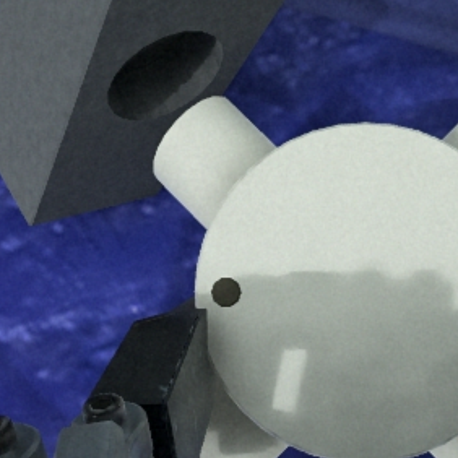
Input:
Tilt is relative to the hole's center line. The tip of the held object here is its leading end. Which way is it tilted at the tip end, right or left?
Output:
left
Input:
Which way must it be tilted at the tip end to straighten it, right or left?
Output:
right
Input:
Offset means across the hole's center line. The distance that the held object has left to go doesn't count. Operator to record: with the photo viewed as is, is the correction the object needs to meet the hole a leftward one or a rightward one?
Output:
Rightward
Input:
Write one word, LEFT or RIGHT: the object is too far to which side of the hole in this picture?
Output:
LEFT
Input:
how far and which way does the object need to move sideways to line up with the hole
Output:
2 mm right
